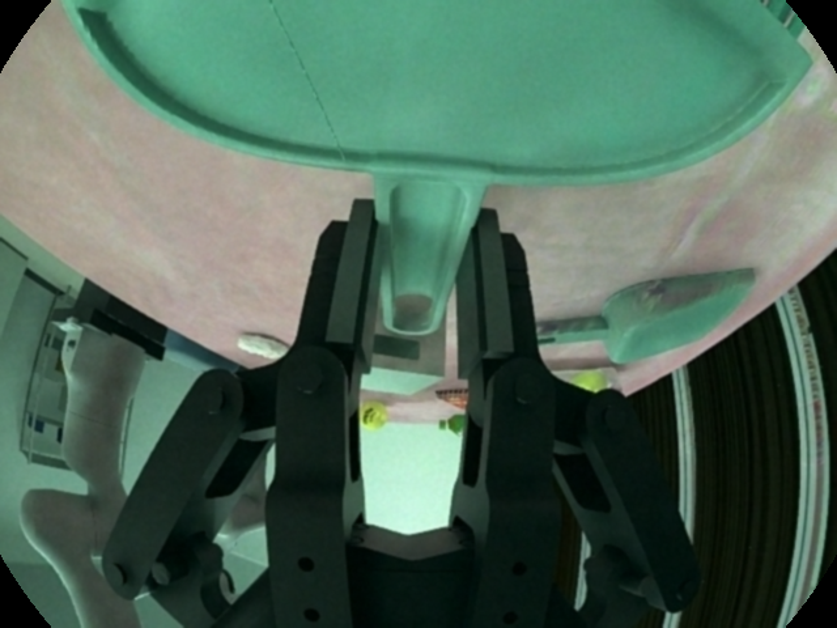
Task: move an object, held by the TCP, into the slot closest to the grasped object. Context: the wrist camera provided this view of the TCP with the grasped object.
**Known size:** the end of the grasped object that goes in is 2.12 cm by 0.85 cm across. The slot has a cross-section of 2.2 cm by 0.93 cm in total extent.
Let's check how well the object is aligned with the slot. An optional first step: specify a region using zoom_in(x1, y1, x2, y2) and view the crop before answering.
zoom_in(350, 200, 590, 440)
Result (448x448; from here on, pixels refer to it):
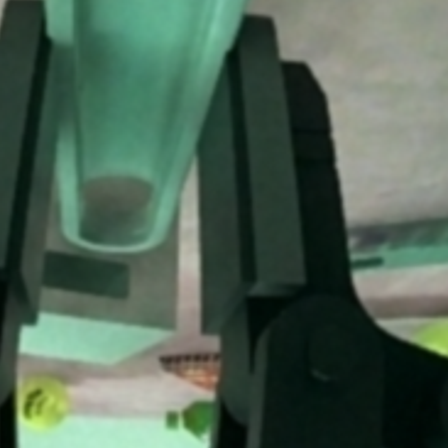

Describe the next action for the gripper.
Tilt the object's back end 15 degrees to the right, pivoting on its leading end. Shift the object 3.1 mm toward the bottom of the picture. Then guide it straight in.
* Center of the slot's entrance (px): [86, 275]
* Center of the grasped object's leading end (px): [113, 234]
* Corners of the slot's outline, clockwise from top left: [44, 249], [130, 264], [128, 300], [40, 286]
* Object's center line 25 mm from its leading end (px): [119, 181]
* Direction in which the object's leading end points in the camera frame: [-0.07, 0.42, 0.91]
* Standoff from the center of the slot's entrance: 20.3 mm
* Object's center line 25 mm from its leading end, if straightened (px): [156, 187]
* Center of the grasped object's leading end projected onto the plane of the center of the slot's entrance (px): [87, 263]
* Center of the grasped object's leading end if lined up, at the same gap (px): [112, 248]
